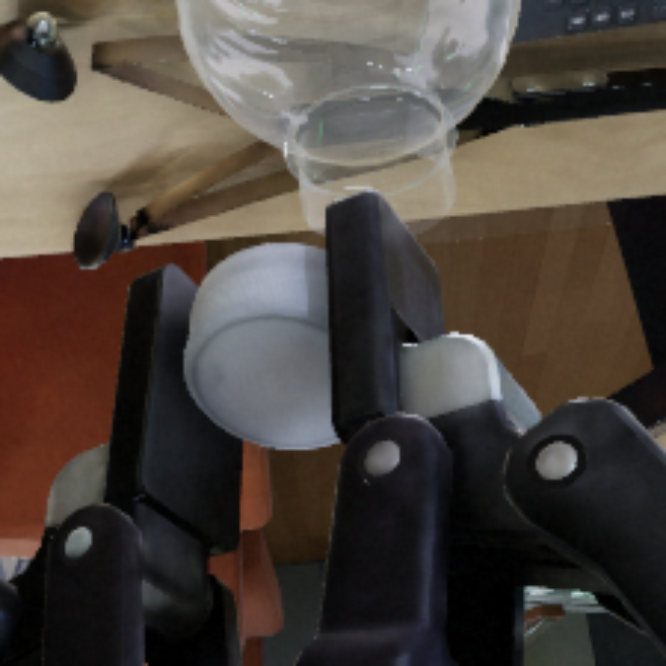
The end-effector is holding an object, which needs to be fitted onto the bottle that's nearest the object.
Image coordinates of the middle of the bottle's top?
(371, 150)
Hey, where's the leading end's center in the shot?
(293, 324)
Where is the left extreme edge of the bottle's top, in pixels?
(283, 160)
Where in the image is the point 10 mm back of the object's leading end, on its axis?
(284, 373)
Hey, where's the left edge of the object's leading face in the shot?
(195, 324)
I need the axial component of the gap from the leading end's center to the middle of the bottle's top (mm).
30.4 mm
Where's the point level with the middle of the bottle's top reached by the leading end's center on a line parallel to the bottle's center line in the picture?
(280, 154)
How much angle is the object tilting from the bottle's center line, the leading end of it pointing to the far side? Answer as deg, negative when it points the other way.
21
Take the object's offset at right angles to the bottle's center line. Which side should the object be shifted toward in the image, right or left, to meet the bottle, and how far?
Right, 14.2 mm
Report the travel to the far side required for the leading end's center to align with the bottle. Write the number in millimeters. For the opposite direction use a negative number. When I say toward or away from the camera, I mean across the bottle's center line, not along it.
1.7
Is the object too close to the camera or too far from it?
Too close
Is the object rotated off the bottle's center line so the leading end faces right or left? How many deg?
right, 9°
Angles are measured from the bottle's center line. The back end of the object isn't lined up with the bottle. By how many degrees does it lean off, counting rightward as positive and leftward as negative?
-9°
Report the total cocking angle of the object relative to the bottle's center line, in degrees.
22°
